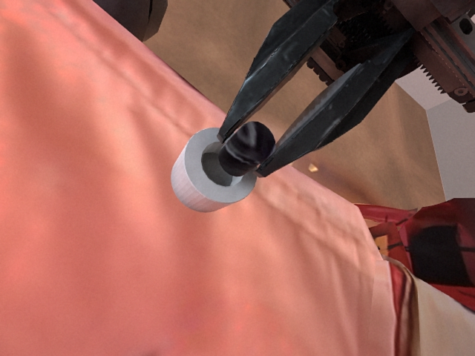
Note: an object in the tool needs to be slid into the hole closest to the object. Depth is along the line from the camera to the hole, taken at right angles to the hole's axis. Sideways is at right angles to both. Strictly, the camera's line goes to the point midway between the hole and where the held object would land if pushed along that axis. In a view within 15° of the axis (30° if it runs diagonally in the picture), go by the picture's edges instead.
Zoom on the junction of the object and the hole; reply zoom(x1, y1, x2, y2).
zoom(160, 140, 260, 240)
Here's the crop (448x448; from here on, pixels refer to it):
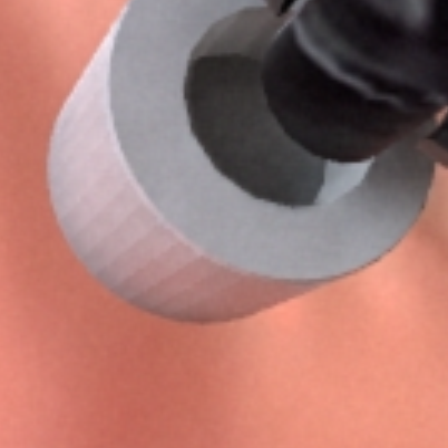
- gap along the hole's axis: 5.5 mm
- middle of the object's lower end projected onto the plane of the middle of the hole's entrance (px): (308, 109)
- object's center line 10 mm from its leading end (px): (391, 40)
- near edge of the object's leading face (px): (283, 131)
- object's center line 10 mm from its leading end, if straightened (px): (389, 46)
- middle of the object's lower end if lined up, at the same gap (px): (312, 83)
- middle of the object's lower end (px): (334, 89)
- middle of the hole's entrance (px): (287, 104)
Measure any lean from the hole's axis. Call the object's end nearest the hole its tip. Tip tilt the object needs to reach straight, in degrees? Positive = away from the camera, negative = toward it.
+2.9°
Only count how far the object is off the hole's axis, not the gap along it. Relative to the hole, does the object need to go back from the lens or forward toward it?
Forward toward the lens, 1.5 mm.
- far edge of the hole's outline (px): (354, 50)
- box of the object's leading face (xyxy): [262, 18, 402, 163]
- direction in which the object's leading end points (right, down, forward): [-0.48, 0.34, 0.81]
